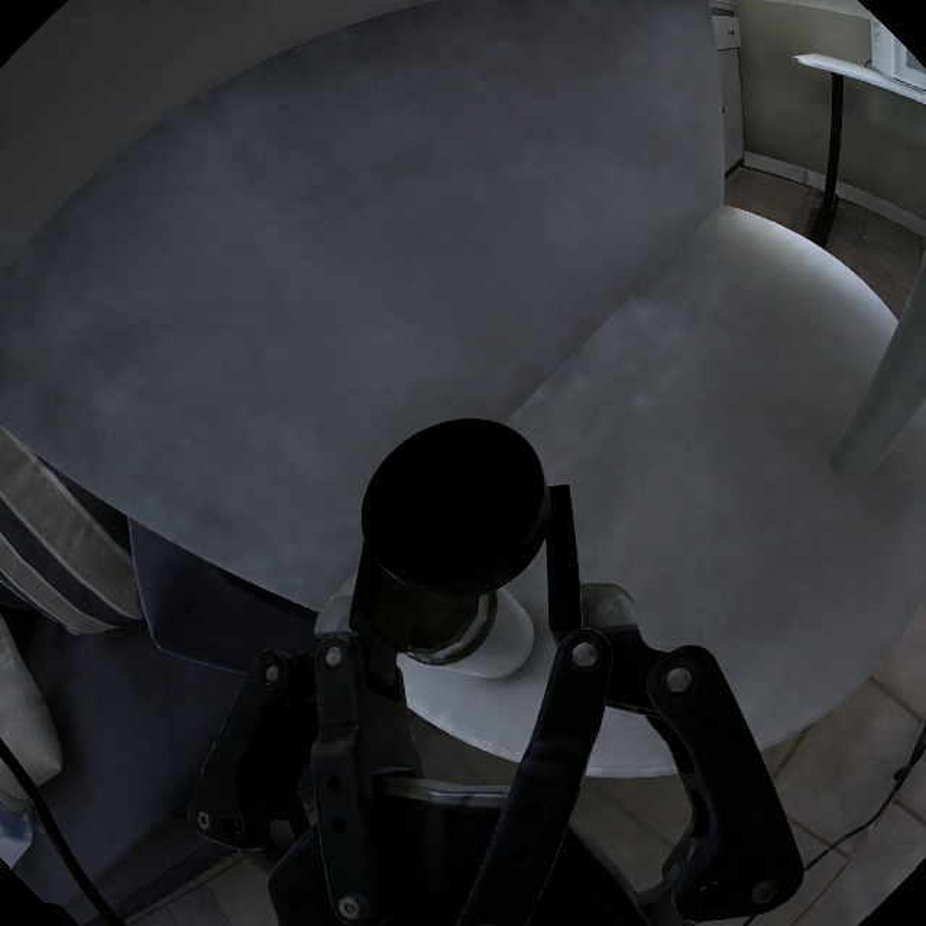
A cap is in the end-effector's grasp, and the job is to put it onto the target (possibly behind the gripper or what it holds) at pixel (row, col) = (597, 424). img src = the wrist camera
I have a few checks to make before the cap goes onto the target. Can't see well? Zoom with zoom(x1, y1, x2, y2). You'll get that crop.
zoom(300, 390, 670, 760)
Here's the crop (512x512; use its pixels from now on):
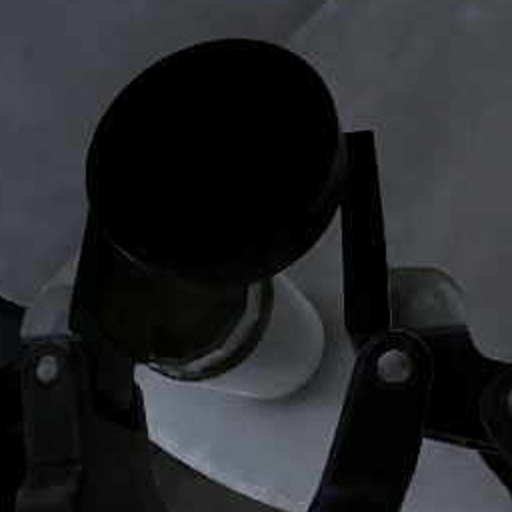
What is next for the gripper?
Swing the cap's rear end 5 degrees down in the image, pivoting on its leading end. Move the cap 24.7 mm left and 10.7 mm down in the image. Then guide it straight on.
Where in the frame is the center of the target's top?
(172, 287)
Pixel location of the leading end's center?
(224, 173)
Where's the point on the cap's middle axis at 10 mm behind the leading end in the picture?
(205, 144)
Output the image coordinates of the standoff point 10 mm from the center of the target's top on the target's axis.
(154, 276)
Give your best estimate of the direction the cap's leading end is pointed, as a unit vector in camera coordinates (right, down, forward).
[0.31, 0.59, 0.75]
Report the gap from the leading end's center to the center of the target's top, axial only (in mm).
34.5 mm
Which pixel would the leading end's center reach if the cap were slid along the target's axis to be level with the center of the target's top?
(271, 234)
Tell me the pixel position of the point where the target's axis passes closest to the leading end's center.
(100, 241)
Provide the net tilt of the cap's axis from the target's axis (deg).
5 degrees
